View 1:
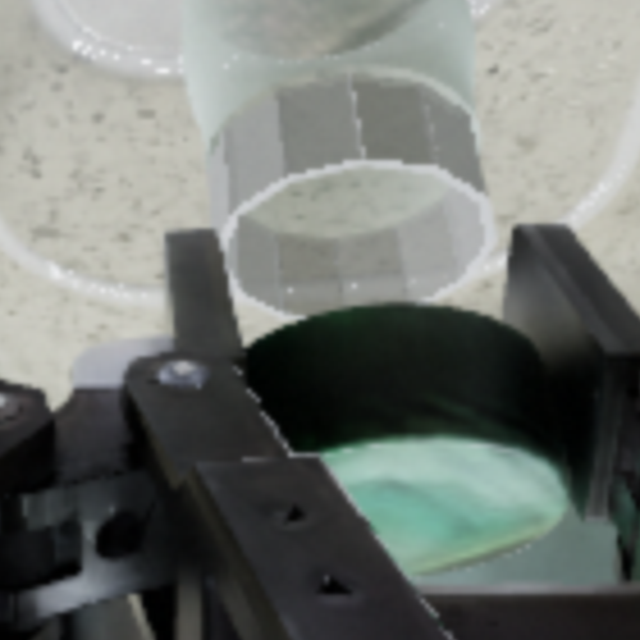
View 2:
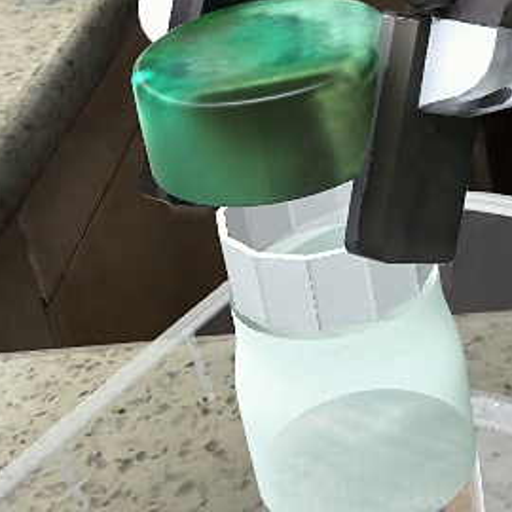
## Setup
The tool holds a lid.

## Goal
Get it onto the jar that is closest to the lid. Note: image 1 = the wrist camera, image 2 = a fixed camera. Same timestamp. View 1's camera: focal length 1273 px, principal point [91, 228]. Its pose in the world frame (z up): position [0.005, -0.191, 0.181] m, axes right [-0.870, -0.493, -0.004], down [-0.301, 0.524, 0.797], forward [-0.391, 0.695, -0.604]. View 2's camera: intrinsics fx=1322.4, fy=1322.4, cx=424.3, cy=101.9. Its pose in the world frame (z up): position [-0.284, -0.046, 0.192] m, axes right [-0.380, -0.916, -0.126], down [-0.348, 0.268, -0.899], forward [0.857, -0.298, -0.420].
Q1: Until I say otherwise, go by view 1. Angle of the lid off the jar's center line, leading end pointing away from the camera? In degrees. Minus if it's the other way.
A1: 0

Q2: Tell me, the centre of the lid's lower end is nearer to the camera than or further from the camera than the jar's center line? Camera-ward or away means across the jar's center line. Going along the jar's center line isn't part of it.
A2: Further

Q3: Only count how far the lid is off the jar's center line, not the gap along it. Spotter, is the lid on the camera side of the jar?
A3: No

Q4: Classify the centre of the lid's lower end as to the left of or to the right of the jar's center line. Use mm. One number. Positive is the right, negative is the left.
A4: 0

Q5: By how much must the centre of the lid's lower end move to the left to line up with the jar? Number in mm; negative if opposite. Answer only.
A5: 0

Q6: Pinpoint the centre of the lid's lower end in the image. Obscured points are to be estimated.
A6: [375, 390]

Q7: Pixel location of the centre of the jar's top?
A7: [354, 249]

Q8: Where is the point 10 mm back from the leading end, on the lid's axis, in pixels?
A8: [386, 462]

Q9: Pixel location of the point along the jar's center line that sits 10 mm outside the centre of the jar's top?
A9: [363, 313]

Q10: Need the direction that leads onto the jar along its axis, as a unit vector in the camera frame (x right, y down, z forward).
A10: [0.00, -0.80, 0.60]

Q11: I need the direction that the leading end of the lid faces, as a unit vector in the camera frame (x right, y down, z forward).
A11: [0.01, -0.80, 0.60]

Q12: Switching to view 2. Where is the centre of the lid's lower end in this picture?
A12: [279, 142]

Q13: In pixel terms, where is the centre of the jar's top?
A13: [319, 203]

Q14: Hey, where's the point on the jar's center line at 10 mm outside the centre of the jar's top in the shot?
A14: [310, 151]

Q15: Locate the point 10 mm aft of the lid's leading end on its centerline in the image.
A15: [268, 86]

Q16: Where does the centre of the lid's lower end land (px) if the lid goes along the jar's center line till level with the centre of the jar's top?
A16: [296, 228]

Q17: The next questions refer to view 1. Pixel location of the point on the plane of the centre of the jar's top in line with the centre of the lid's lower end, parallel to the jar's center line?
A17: [360, 285]
